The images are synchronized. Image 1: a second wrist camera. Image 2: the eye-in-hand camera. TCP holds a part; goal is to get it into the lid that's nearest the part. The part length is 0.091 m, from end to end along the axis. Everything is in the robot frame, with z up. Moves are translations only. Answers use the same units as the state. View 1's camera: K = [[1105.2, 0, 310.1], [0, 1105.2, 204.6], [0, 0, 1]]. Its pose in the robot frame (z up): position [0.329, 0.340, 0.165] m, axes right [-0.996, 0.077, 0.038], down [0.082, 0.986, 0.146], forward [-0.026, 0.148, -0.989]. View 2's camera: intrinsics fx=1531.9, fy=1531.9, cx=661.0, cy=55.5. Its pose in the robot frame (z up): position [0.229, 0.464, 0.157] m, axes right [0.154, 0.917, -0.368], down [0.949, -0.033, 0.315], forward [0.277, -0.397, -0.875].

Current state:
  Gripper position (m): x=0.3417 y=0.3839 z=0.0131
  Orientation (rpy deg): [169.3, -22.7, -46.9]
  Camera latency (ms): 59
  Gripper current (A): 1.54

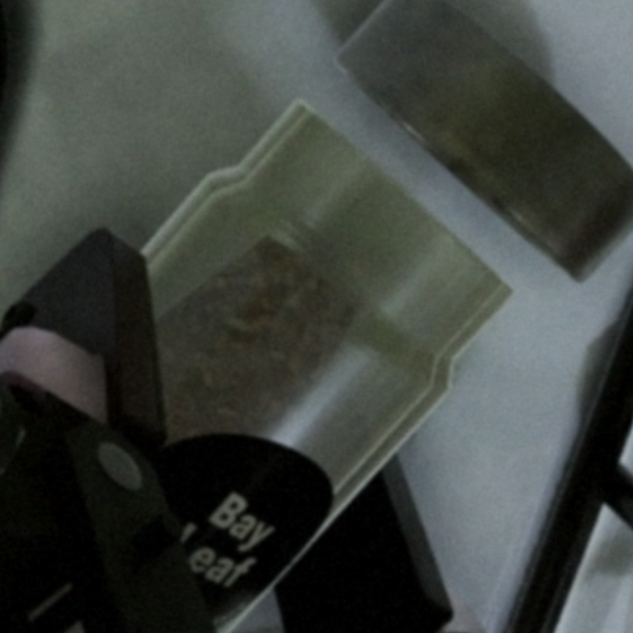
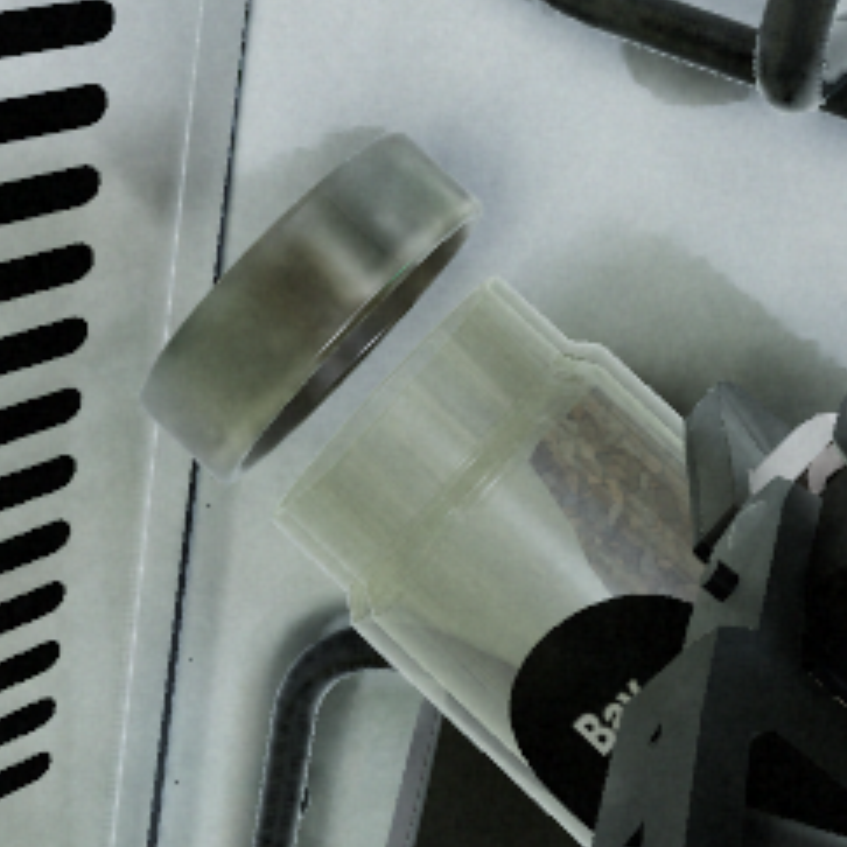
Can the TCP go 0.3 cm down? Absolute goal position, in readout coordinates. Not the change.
x=0.3417 y=0.3839 z=0.0101
